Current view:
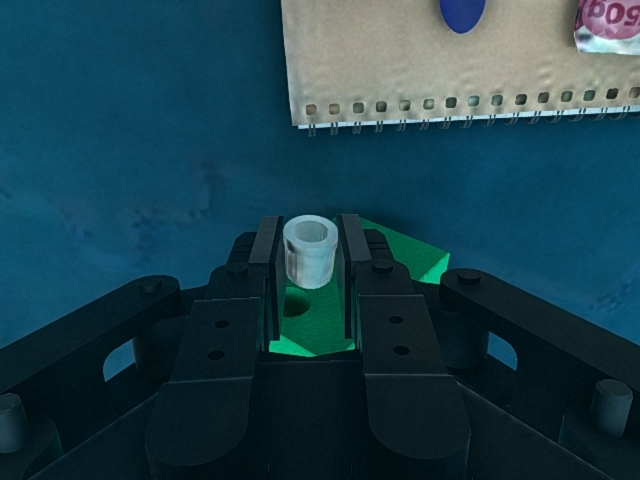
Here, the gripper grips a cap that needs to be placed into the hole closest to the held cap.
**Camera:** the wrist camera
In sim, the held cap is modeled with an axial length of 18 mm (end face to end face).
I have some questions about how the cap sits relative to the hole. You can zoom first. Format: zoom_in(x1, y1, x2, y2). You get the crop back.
zoom_in(200, 170, 420, 390)
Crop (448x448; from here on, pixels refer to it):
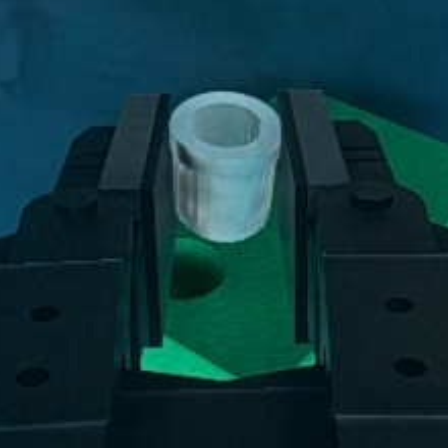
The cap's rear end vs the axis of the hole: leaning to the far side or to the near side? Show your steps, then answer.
If it were straight, the cap would be seen about 53° from end-on
It's seen about 47° from end-on
Its rear end leans 53 - 47 = 6° to the near side, so its leading end points to the far side
Answer: near side
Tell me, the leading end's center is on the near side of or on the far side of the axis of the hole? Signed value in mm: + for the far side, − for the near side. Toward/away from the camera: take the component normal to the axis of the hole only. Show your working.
Leading end at [222, 216], hole at [178, 267]
Gap along the axis ≈ 17.3 mm
Pushed straight in, it lands at [219, 303]
Its miss has a component of 34.7 px to the near side
Scale that way ≈ 3.95 px/mm
Offset = 34.7 / 3.95 = 8.8 mm
Answer: -8.8
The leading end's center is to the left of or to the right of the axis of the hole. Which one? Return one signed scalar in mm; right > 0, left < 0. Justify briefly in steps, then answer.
Leading end at [222, 216], hole at [178, 267]
Gap along the axis ≈ 17.3 mm
Pushed straight in, it lands at [219, 303]
Its miss has a component of 41.5 px right
Scale that way ≈ 6.07 px/mm
Offset = 41.5 / 6.07 = 6.8 mm
Answer: 6.8
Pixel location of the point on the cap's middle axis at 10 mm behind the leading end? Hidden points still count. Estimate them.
[225, 166]
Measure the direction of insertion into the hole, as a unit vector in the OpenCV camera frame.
[-0.04, 0.84, 0.54]
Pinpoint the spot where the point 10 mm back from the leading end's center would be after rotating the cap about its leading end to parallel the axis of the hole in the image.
[224, 161]
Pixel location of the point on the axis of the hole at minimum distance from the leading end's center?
[179, 182]
